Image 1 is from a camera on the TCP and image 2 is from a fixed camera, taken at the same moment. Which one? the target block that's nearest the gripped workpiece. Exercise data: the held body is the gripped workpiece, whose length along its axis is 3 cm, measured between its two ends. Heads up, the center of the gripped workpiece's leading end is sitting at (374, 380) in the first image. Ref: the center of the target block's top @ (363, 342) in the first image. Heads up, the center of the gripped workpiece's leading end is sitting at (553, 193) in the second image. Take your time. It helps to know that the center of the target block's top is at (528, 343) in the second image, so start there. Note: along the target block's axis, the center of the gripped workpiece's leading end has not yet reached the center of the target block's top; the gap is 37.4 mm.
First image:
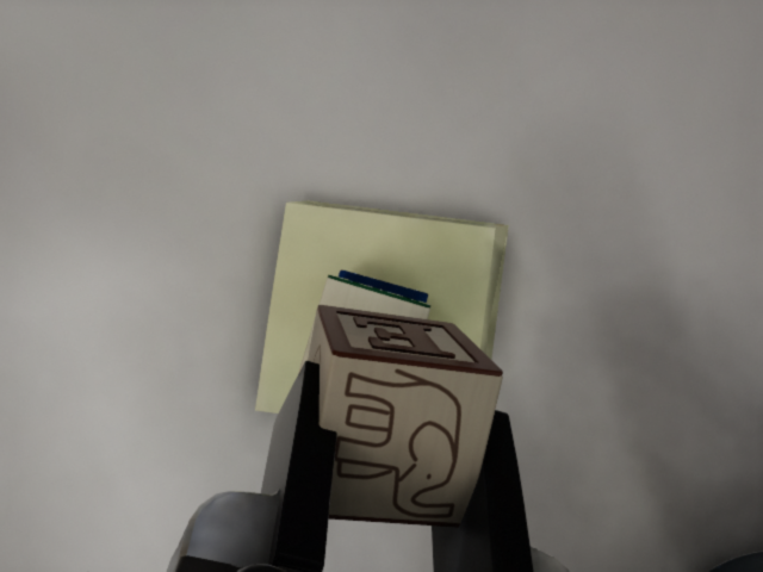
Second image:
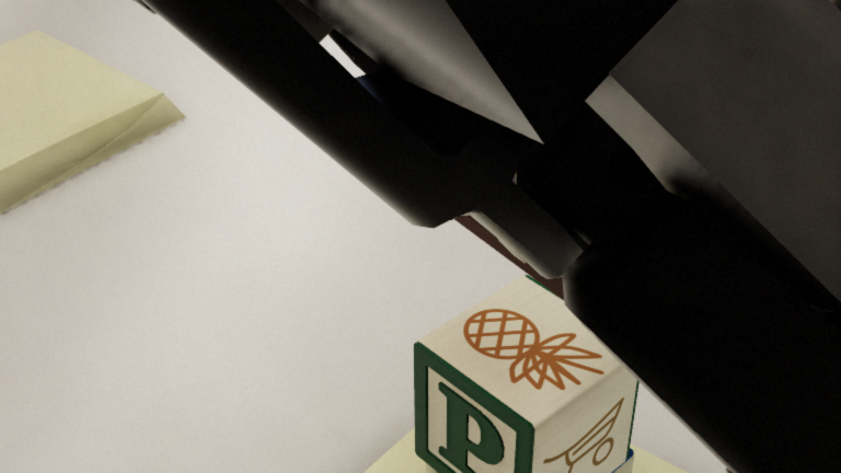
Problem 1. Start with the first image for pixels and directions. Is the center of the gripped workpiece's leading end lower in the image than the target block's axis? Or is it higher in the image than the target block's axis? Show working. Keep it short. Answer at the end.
Leading end at (374, 380), target block at (363, 342)
Gap along the axis ≈ 37.4 mm
Pushed straight on, it lands at (381, 360)
Its miss has a component of 18.7 px toward the bottom of the picture
Scale that way ≈ 3.69 px/mm
Offset = 18.7 / 3.69 = 5.1 mm
So: lower
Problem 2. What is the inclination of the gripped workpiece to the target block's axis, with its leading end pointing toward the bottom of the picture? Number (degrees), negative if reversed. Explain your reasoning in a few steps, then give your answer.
Leading end at (374, 380)
20 mm back along its center line: (393, 420)
If it were straight, that would be at (368, 395)
The difference has a component of 25.9 px toward the bottom of the picture
At about 5.54 px/mm, that's 25.9 / 5.54 = 4.7 mm
Its back end leans asin(4.7 / 20) = 14° that way, so its leading end points toward the top of the picture
So: -14
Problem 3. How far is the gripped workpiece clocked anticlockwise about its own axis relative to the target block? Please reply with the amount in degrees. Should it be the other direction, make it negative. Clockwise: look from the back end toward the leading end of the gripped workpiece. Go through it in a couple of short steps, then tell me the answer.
Across its leading end, its midline runs from (305, 372) to (439, 387)
Matched to the target block, that would run from (307, 364) to (437, 395)
So it's rolled about 7° anticlockwise
So: 7
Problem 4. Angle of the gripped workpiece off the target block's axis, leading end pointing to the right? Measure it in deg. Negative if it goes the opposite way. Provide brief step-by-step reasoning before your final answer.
Leading end at (374, 380)
20 mm back along its center line: (393, 420)
If it were straight, that would be at (368, 395)
The difference has a component of 24.5 px to the right
At about 5.52 px/mm, that's 24.5 / 5.52 = 4.4 mm
Its back end leans asin(4.4 / 20) = 13° that way, so its leading end points to the left
So: -13
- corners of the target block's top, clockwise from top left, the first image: (327, 273), (432, 305), (400, 410), (295, 378)
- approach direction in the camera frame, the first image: [0.04, 0.01, 1.00]
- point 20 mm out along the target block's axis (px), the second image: (534, 255)
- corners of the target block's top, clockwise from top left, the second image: (411, 341), (525, 271), (646, 346), (532, 429)
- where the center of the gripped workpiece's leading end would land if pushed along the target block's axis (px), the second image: (540, 370)
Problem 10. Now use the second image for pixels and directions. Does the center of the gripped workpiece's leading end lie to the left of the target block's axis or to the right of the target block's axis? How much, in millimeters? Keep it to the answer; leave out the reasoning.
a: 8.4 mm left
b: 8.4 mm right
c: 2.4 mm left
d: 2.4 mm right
d
